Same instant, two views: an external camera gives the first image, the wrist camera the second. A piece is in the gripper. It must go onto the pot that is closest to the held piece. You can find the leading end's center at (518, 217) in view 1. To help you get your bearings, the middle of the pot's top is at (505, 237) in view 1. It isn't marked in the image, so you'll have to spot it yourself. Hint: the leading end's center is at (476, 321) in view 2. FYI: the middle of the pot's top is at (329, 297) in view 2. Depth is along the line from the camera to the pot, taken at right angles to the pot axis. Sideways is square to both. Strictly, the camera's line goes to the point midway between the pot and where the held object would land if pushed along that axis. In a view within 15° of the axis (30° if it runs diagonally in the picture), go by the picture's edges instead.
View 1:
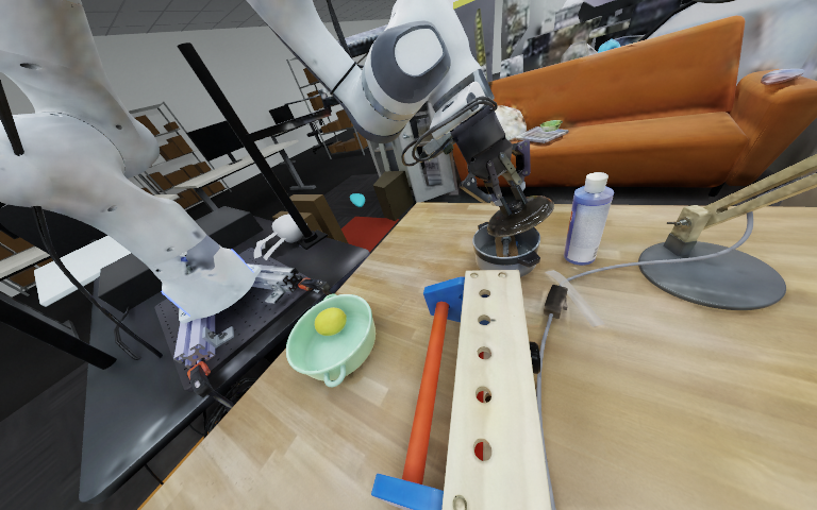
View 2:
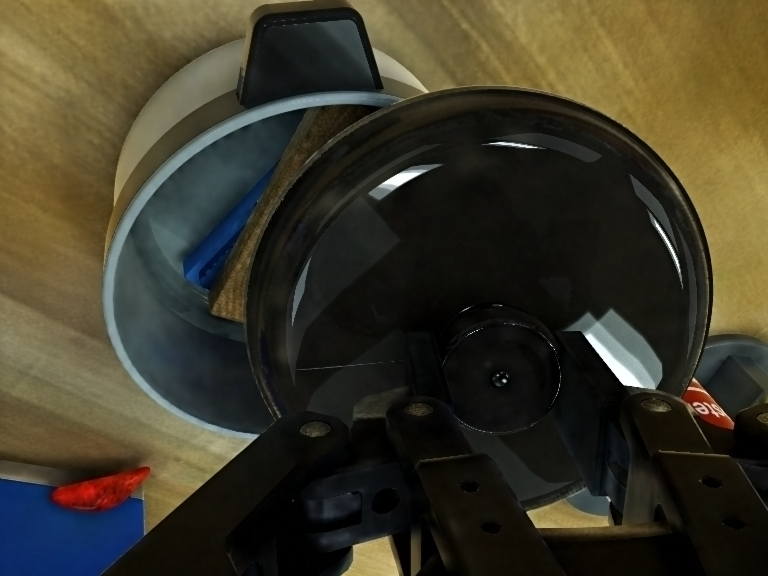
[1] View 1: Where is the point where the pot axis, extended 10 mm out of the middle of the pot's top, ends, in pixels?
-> (504, 233)

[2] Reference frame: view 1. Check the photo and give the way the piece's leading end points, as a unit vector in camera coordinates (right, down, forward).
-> [0.55, 0.76, 0.35]

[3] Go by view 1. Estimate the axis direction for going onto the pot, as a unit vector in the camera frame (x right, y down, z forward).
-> [0.25, 0.76, 0.60]

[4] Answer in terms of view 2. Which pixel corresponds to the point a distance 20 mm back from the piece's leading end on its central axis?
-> (489, 355)

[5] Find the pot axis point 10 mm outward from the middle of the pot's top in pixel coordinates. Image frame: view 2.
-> (337, 318)

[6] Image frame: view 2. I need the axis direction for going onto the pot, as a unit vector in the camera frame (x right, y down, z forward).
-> [-0.28, -0.59, 0.75]

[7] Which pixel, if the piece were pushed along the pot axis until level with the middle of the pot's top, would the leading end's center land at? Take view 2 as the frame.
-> (441, 263)

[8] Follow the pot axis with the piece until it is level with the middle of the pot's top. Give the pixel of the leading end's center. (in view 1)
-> (518, 229)

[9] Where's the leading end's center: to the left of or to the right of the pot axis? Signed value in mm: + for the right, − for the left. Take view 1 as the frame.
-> +24.0

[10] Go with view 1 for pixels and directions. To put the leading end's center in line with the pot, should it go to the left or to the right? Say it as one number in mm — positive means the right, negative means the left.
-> -24.0

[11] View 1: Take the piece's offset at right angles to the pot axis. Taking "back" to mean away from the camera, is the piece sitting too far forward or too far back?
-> too far back

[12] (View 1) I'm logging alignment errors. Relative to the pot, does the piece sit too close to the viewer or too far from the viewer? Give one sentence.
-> It sits too far from the viewer.

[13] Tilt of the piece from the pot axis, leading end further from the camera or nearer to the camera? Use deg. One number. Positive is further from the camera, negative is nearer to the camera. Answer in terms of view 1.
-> -5

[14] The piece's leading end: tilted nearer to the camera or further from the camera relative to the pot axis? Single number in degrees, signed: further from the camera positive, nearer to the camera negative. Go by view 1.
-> -5

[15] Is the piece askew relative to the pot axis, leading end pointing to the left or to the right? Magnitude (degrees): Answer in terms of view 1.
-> 21 deg right

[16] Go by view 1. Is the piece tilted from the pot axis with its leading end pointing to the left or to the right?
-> right

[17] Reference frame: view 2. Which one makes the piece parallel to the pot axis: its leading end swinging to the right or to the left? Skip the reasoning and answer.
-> left

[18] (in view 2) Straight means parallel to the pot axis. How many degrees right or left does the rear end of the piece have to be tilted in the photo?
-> 7° right.
